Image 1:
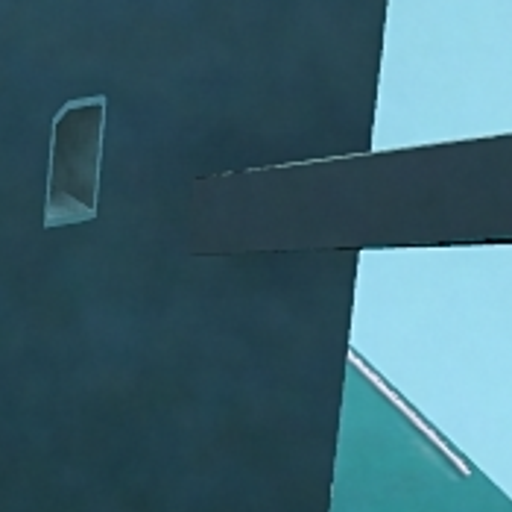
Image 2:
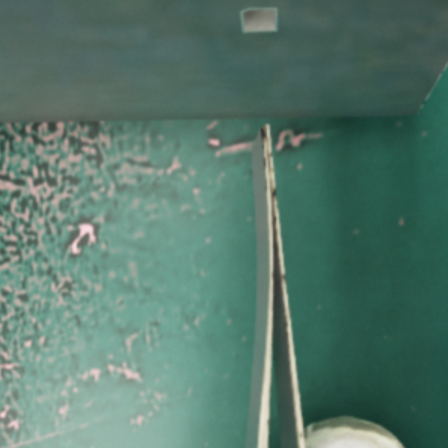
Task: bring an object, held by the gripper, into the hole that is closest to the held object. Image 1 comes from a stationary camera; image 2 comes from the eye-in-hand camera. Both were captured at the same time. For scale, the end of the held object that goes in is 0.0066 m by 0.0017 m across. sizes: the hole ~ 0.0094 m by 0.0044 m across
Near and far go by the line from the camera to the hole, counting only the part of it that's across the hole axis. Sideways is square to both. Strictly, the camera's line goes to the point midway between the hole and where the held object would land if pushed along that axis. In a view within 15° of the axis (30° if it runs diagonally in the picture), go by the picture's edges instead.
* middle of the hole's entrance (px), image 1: [75, 161]

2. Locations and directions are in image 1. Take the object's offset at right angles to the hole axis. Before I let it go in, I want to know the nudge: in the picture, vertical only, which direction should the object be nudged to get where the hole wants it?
Down
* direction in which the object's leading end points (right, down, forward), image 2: [-0.04, -0.92, 0.40]

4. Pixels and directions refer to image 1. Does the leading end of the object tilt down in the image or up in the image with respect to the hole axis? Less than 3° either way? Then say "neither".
down

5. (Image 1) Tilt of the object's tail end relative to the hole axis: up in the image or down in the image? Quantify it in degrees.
up, 18.9°
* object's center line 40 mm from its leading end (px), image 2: [269, 411]

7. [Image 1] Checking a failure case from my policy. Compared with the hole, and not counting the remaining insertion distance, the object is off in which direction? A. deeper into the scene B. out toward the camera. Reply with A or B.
B

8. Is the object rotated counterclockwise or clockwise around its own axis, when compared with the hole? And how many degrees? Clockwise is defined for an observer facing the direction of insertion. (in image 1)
clockwise, 14.7°

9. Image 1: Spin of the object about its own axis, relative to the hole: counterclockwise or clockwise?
clockwise
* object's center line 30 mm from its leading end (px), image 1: [430, 205]
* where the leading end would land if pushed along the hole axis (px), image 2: [258, 16]
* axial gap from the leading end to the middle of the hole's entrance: 17 mm
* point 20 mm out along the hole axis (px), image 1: [218, 251]

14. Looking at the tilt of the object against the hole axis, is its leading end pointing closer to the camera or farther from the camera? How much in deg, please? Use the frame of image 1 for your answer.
farther, 12.2°

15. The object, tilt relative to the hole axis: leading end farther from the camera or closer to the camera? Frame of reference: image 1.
farther
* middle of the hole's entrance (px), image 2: [259, 20]
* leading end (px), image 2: [260, 136]
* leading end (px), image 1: [193, 216]
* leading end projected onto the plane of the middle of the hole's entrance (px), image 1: [75, 142]
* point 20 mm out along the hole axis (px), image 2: [262, 162]
